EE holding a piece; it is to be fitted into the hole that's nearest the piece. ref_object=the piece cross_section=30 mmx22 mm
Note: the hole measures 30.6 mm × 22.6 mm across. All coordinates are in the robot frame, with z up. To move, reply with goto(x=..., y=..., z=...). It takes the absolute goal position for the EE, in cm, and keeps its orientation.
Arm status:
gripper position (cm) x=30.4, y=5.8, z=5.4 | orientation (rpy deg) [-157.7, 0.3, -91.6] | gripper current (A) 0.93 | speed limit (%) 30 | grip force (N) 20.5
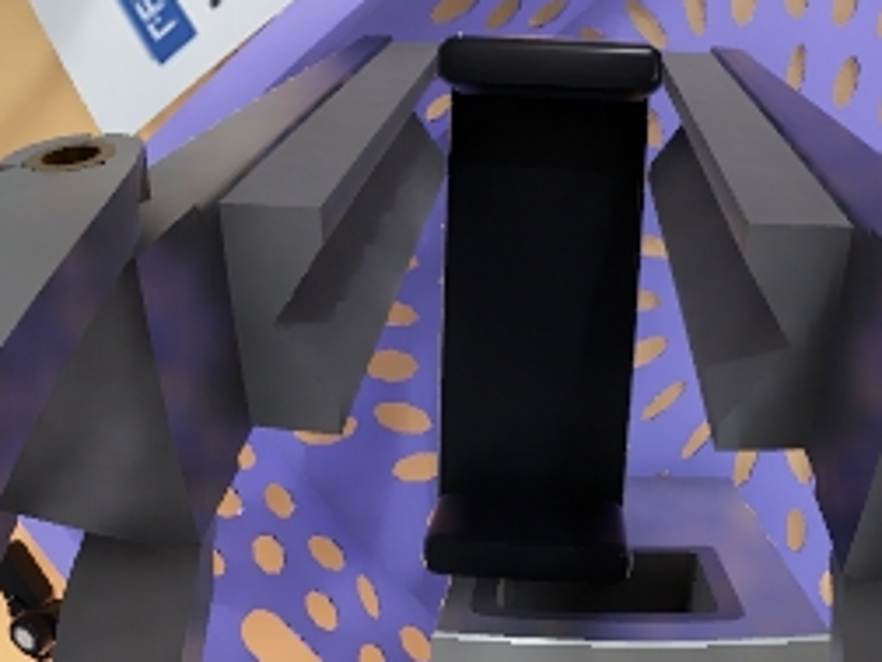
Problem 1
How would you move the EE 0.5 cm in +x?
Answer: goto(x=30.9, y=5.8, z=5.4)
